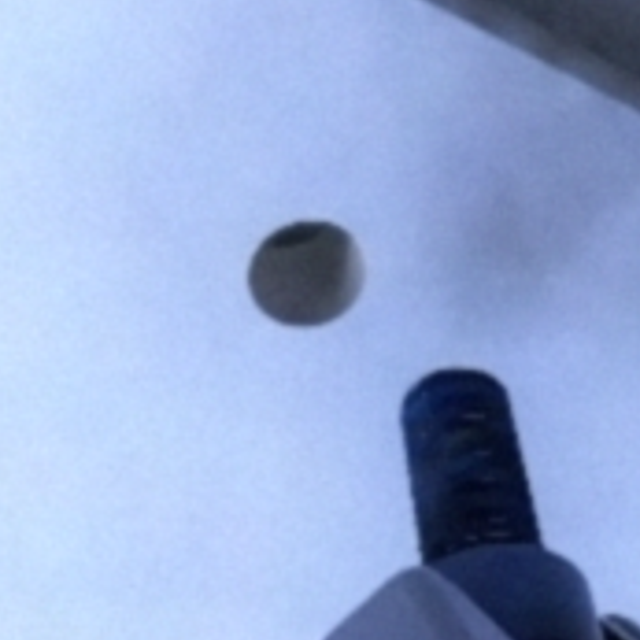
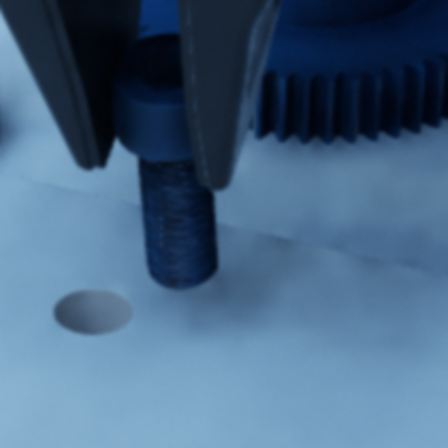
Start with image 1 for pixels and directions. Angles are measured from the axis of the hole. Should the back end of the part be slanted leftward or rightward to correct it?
It should be slanted rightward.

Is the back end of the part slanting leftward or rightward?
It slants leftward.

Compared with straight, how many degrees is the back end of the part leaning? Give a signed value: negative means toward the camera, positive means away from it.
+6°

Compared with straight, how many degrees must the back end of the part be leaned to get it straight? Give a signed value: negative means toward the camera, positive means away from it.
-6°

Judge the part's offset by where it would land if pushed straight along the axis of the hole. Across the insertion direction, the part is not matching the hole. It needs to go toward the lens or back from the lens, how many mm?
Toward the lens, 8.9 mm.

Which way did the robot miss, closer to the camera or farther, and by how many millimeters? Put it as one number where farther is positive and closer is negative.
+8.9 mm

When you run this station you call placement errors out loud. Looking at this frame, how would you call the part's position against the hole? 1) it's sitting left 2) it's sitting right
2

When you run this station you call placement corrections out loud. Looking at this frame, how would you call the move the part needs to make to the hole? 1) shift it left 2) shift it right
1
